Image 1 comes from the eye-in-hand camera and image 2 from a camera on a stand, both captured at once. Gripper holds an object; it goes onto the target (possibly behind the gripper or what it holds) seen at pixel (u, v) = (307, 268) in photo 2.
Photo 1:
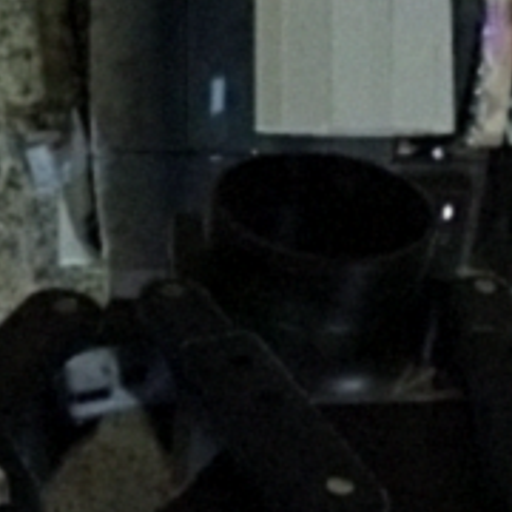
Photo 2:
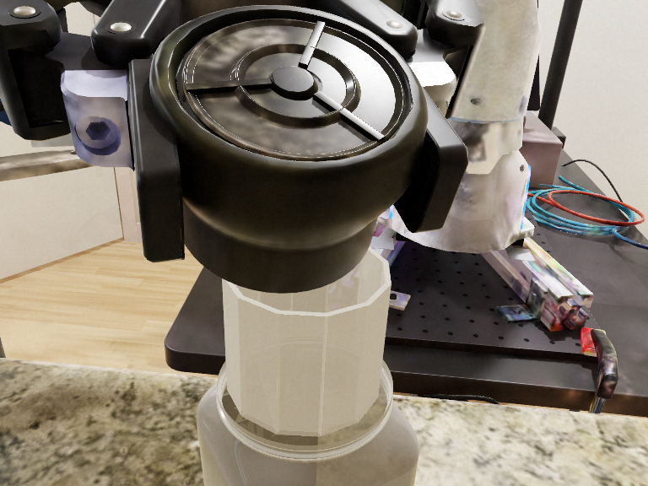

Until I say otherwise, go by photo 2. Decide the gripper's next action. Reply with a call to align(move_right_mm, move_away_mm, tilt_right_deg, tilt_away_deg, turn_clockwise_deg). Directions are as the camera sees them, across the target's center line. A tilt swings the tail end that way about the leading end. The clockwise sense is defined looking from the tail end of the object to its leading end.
align(7.7, -2.9, -6, 25, 0)
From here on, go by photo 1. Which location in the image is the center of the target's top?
[352, 131]
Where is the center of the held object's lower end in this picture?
[326, 197]
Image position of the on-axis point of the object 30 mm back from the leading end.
[306, 316]
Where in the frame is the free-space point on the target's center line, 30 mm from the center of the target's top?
[349, 276]
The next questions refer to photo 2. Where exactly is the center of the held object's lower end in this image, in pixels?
[276, 213]
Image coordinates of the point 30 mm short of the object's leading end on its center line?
[290, 116]
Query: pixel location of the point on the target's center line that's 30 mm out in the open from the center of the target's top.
[311, 151]
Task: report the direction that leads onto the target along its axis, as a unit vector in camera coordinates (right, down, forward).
[-0.04, 0.88, 0.46]
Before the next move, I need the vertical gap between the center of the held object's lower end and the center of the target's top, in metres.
0.0134 m
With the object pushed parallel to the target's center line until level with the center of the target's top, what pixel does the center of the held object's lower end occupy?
[276, 261]
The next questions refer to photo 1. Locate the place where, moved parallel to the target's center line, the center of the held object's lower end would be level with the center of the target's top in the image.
[327, 130]
